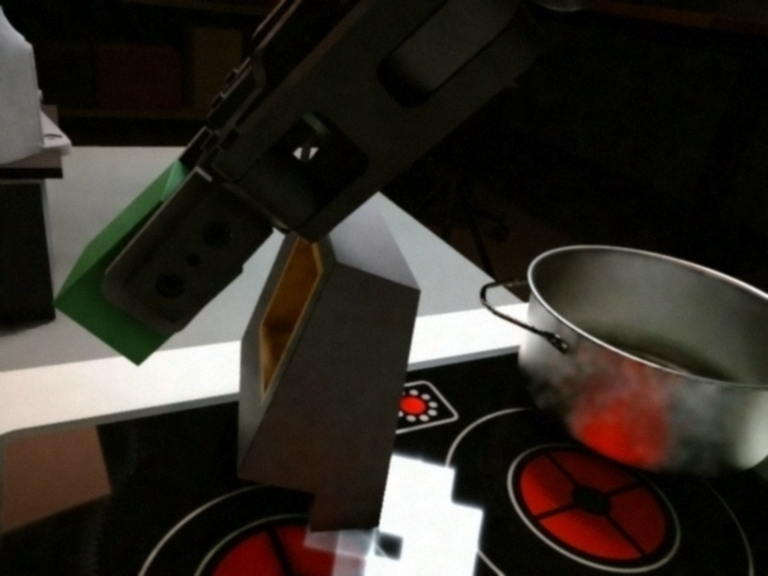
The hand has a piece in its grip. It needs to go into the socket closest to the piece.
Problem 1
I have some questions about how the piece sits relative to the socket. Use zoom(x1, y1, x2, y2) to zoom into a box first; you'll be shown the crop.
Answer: zoom(10, 140, 390, 520)
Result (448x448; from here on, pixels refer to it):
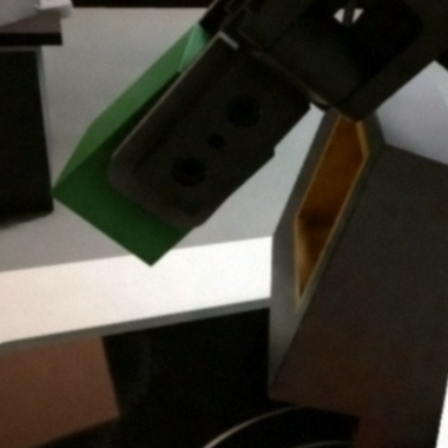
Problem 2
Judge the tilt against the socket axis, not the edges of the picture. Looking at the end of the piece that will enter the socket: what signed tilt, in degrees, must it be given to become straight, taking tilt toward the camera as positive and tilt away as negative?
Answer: 11°
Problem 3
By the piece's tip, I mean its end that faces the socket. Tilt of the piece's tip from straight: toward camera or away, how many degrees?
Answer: Away, 11°
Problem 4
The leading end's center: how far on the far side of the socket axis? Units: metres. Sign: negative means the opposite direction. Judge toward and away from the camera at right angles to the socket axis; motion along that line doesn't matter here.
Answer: -0.0077
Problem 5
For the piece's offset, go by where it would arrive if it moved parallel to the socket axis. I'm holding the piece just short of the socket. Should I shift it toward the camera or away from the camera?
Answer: I should shift it away from the camera.
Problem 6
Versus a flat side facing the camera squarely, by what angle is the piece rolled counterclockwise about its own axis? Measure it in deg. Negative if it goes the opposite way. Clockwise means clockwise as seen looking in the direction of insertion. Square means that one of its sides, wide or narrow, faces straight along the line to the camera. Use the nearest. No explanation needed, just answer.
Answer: -22
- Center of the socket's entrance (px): (326, 192)
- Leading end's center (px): (218, 175)
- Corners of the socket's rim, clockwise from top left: (349, 95), (363, 158), (299, 299), (297, 217)
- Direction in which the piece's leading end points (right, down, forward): [0.63, 0.63, 0.45]
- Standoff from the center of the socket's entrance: 0.0275 m
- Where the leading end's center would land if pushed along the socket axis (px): (327, 208)
